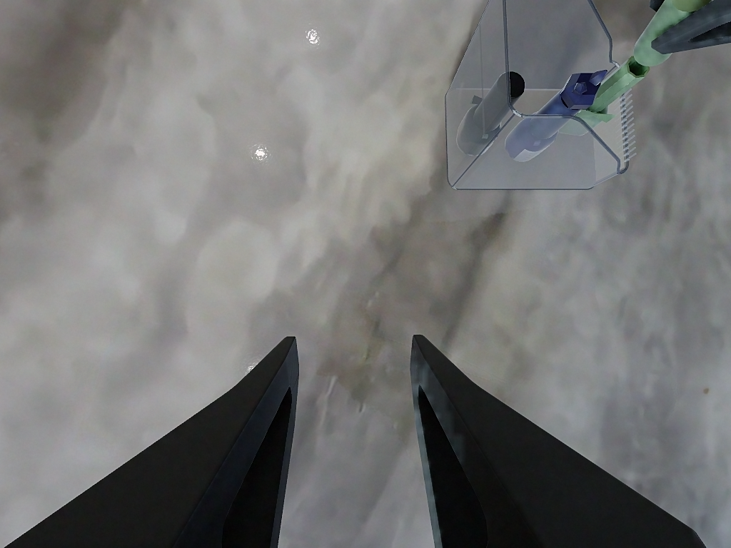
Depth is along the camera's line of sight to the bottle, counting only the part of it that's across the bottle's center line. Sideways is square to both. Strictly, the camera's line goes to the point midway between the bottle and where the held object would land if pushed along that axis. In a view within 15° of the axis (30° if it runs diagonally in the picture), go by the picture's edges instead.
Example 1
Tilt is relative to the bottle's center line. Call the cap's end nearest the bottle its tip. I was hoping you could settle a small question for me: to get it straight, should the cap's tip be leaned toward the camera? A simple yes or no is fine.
Yes
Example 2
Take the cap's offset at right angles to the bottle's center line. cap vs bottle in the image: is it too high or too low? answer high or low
high
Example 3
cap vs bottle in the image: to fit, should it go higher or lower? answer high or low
low
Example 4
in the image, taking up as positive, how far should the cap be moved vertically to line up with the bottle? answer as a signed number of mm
-2.2 mm
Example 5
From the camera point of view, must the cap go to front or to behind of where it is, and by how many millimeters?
To behind, 1.1 mm
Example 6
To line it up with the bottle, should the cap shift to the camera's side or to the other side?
the other side
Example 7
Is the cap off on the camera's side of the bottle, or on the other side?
the camera's side
